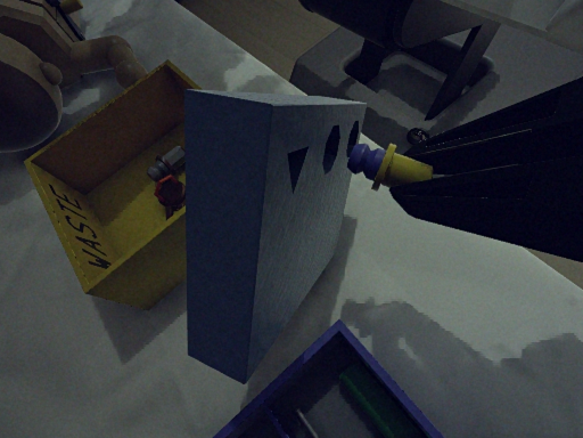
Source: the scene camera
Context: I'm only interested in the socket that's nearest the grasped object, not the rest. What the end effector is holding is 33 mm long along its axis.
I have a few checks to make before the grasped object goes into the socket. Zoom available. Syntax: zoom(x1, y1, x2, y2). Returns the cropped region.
zoom(280, 80, 420, 220)
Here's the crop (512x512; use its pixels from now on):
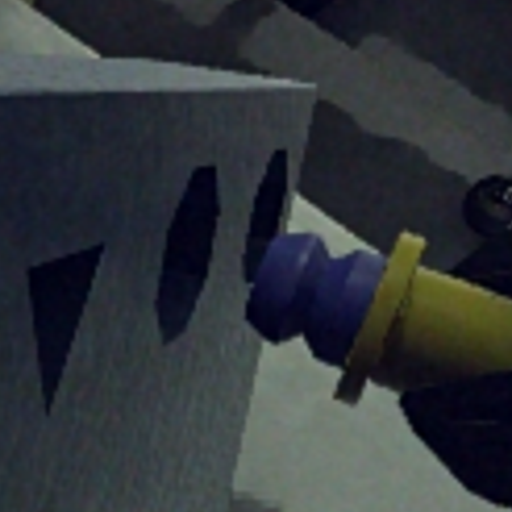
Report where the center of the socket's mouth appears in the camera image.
(189, 255)
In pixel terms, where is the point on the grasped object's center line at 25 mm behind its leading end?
(468, 351)
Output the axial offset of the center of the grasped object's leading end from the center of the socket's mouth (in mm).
7 mm
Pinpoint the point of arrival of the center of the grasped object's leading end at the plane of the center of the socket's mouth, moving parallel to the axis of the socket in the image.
(202, 265)
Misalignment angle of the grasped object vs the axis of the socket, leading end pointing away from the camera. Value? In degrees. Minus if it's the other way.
-5.5
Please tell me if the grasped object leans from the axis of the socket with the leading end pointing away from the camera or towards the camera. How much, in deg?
Towards, 5.5°
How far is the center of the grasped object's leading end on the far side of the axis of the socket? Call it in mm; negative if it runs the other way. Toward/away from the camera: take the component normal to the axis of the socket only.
7
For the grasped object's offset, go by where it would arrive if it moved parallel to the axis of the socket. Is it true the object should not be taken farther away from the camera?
Yes
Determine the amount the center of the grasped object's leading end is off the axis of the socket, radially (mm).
7 mm
